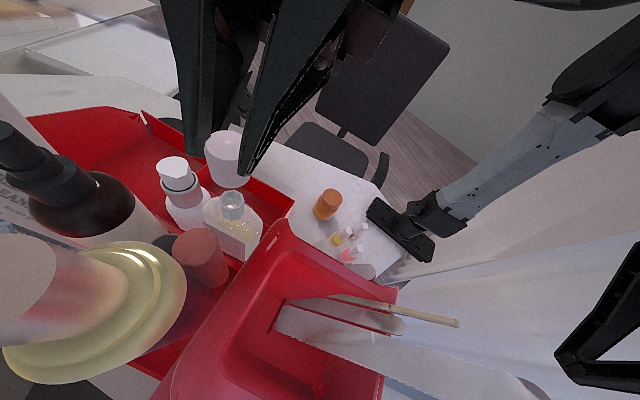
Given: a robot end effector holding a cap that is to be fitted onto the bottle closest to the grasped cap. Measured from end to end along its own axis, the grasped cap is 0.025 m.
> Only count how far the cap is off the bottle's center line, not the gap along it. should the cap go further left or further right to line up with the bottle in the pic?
further left
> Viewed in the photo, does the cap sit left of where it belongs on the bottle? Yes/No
No
